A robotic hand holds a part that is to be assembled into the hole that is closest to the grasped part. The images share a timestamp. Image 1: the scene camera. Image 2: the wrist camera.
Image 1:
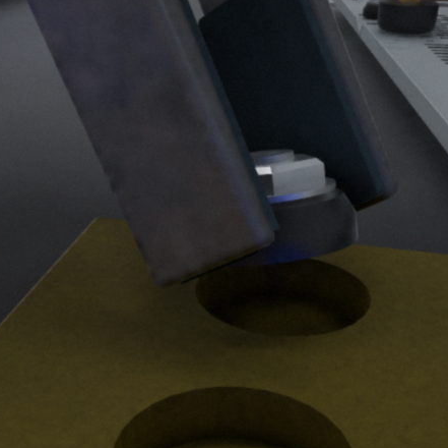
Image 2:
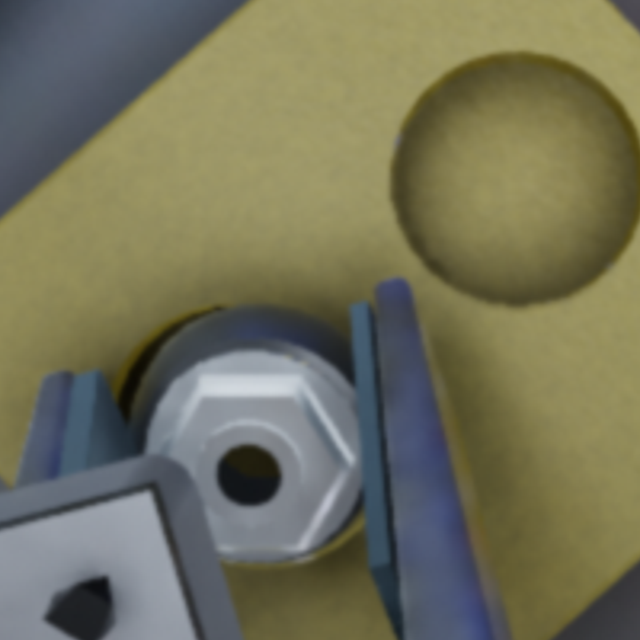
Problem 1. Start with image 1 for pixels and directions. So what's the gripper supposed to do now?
Tilt the part's tail end 9 degrees to the right and 13 degrees toward the viewer, pivoting on its leading end. Shift the part 3.0 mm to the right and 4.0 mm away from the viewer. Then slide it straight in.
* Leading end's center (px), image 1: [267, 245]
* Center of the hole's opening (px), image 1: [282, 291]
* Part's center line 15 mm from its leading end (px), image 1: [258, 154]
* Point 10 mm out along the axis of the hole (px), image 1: [286, 239]
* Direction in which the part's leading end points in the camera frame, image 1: [0.11, 0.97, 0.20]
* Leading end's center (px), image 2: [263, 429]
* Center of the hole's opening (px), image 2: [229, 433]
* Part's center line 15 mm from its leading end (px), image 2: [248, 475]
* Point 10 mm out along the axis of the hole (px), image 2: [221, 438]
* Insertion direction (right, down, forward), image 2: [0.05, 0.09, 0.99]
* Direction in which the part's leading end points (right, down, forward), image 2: [0.08, -0.18, 0.98]
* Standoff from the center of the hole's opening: 10.5 mm
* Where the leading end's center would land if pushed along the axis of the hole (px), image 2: [270, 425]
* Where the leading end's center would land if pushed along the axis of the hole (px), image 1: [264, 301]
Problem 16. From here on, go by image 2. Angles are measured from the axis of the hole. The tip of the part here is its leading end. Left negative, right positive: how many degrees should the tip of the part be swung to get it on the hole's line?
-2°
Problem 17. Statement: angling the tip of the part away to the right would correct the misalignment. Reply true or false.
false
